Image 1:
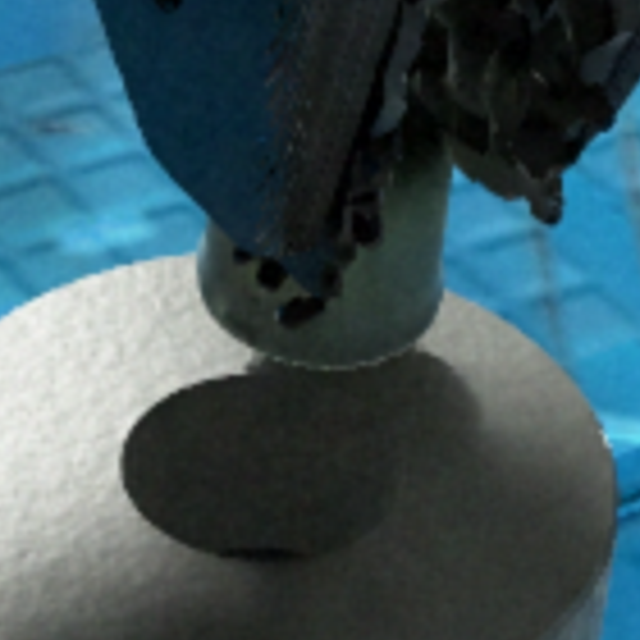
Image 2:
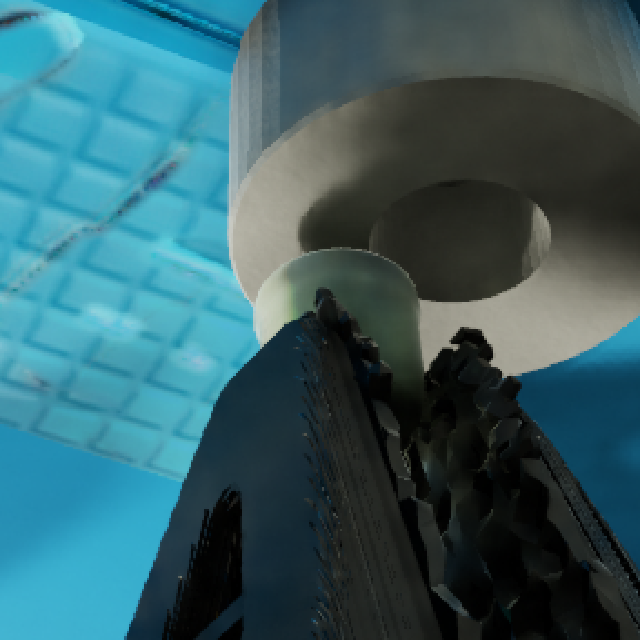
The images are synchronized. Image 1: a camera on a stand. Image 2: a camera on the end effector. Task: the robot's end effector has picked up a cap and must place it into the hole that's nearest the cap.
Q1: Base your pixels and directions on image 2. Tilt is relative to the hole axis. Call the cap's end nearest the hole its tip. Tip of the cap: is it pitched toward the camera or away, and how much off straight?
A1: Away, 4°
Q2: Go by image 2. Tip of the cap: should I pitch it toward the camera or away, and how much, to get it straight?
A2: Toward, 4°
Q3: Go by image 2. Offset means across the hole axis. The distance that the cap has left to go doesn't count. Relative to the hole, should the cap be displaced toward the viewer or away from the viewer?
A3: Toward the viewer
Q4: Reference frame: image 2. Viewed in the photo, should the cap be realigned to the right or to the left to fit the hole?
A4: Right
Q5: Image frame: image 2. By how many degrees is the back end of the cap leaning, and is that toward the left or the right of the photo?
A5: 3°, toward the right.
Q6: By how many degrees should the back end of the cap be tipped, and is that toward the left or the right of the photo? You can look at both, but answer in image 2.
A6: 3°, toward the left.
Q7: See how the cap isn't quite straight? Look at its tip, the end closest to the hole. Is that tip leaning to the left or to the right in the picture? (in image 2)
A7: Left
